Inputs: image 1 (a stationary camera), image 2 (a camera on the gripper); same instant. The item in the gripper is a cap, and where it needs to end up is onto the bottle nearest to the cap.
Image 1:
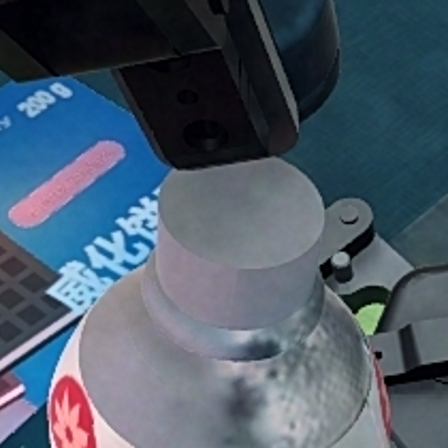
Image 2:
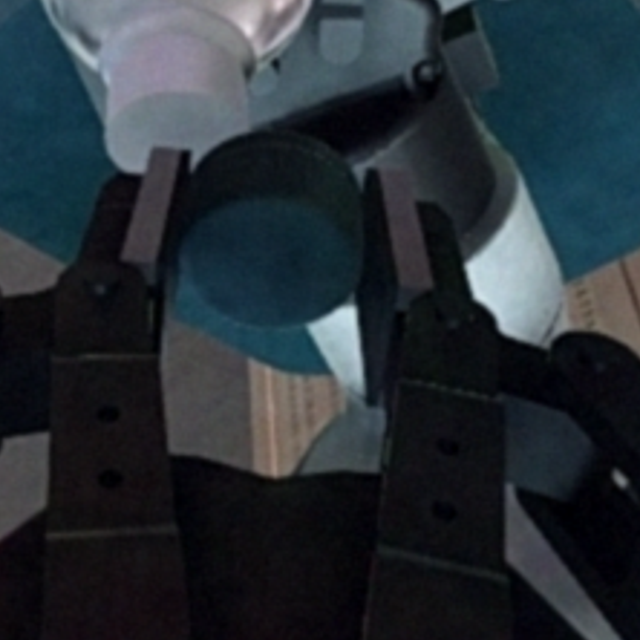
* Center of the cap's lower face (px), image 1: (243, 65)
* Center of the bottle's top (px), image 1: (242, 206)
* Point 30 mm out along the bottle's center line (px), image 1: (258, 57)
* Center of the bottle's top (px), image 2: (177, 141)
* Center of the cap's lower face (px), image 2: (273, 200)
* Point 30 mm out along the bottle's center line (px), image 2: (177, 277)
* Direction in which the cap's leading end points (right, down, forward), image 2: [0.04, -0.54, 0.84]
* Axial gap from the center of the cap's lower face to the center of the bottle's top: 14.1 mm
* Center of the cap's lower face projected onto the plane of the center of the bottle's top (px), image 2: (268, 141)
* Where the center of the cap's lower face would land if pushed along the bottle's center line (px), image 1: (237, 132)

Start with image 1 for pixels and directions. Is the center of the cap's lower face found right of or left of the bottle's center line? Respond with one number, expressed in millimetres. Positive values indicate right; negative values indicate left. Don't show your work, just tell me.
-2.1

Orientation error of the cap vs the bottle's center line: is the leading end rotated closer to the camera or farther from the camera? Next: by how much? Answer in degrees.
Farther, 8°

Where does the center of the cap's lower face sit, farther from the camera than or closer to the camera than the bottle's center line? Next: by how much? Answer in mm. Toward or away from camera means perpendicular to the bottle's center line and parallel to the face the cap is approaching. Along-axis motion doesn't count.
Farther, 17.0 mm

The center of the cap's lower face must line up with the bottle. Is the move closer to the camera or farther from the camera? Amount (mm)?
Closer, 17.0 mm

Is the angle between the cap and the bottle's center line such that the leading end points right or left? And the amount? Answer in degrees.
Right, 13°

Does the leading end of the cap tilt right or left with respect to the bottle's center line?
Right
